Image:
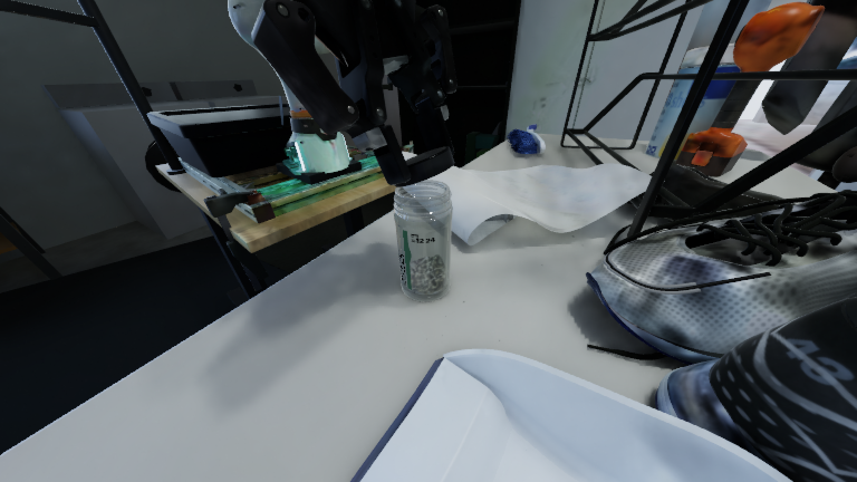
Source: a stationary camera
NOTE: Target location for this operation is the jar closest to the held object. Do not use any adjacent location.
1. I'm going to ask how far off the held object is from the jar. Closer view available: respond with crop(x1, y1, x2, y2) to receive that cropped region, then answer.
crop(350, 110, 470, 230)
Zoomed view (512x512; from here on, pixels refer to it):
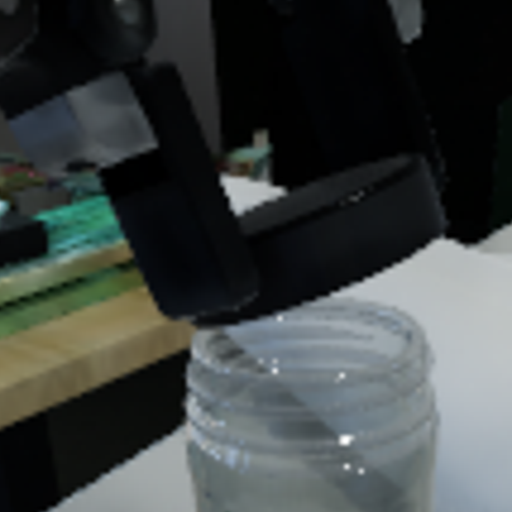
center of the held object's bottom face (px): (317, 273)
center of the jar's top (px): (308, 333)
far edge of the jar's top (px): (307, 294)
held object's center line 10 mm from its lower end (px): (297, 220)
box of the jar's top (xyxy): [190, 294, 426, 380]
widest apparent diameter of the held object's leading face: 276 px
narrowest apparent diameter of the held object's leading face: 44 px
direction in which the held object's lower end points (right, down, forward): [0.35, 0.85, 0.39]
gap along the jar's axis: 8.8 mm
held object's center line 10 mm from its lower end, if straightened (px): (315, 218)
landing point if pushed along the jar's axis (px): (318, 320)
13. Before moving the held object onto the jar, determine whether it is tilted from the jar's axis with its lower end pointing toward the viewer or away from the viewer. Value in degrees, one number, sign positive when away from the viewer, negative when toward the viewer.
-8
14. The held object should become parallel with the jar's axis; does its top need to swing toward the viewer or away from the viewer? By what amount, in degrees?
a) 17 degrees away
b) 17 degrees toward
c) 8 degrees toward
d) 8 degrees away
c
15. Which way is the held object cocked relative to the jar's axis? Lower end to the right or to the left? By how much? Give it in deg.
19 degrees right
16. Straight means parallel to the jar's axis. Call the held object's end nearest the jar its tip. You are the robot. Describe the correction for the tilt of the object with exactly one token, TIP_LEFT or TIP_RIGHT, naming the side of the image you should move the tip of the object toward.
TIP_LEFT
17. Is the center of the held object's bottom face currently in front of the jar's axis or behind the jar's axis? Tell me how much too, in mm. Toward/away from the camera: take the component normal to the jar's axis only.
Hard to tell from this view: somewhere between 0.0 mm and 11.0 mm behind. I'd look again from closer, or from another side.
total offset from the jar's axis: 7.1 mm
